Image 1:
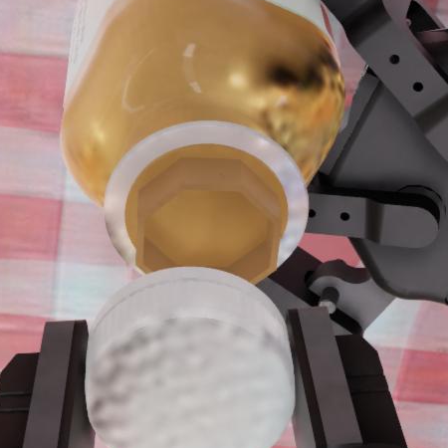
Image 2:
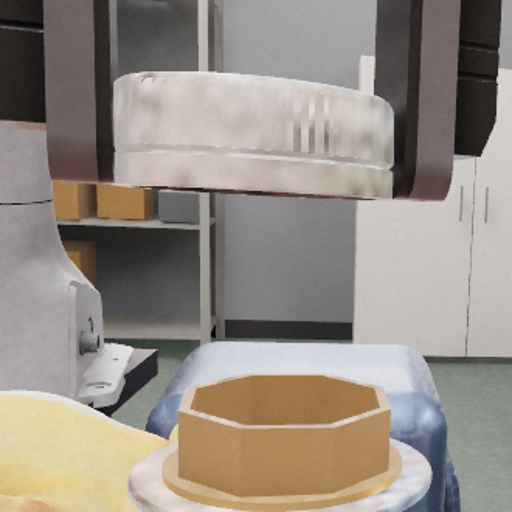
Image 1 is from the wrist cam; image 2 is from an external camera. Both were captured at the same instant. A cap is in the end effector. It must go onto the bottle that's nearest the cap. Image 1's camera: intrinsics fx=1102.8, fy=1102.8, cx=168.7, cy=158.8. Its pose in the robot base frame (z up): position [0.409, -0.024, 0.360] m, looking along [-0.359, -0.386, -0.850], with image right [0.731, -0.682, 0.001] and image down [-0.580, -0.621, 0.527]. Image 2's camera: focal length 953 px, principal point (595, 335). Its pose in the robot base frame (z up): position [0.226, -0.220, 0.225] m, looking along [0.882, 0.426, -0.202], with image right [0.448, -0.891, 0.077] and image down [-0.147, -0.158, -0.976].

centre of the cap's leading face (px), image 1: (188, 352)
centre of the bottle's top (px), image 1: (207, 244)
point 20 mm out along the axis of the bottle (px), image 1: (211, 309)
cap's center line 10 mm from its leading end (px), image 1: (190, 388)
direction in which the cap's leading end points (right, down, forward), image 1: [-0.01, -0.44, 0.90]
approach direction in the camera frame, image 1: [0.00, -0.53, 0.85]
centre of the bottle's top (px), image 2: (287, 397)
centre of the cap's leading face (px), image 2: (257, 193)
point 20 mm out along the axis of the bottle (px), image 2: (289, 260)
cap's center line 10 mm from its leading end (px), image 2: (258, 118)
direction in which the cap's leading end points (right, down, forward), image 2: [-0.05, 0.99, 0.11]
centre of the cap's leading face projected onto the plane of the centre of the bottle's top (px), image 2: (256, 401)
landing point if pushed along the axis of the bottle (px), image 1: (186, 252)
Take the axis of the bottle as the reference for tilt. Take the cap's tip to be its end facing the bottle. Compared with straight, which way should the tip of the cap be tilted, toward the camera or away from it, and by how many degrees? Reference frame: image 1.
Toward the camera, 6°
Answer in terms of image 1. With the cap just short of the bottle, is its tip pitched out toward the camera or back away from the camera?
Back away from the camera
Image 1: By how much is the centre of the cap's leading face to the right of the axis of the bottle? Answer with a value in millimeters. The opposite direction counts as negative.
-4
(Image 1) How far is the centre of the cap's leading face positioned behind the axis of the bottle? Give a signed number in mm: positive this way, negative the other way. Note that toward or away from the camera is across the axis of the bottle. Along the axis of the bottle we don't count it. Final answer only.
2
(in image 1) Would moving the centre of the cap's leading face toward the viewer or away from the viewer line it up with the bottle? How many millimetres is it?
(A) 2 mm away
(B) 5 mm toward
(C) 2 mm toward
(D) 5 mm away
C
